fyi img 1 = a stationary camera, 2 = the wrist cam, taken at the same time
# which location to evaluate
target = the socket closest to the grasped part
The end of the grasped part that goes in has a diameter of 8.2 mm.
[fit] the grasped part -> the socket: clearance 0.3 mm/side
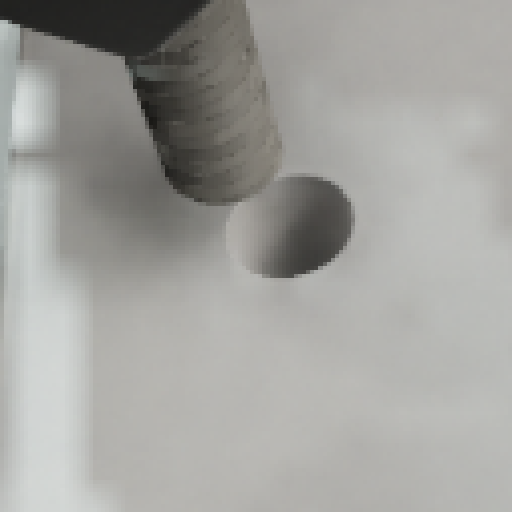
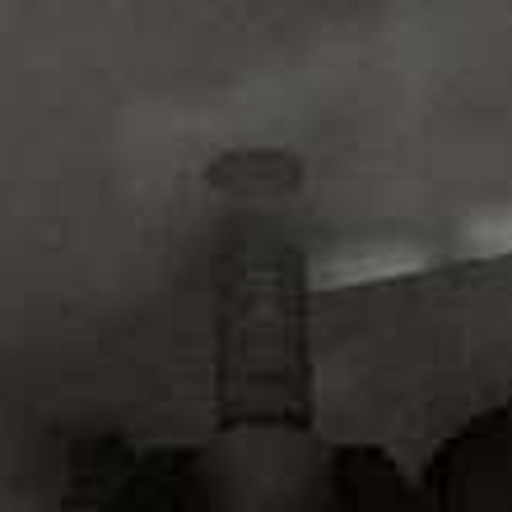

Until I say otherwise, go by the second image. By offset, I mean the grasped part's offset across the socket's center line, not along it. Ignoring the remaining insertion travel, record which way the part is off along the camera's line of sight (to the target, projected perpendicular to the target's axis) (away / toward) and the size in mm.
Away, 3 mm

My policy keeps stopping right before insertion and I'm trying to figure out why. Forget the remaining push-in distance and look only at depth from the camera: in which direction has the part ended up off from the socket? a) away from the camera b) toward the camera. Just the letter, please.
a

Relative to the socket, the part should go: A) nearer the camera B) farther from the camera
A
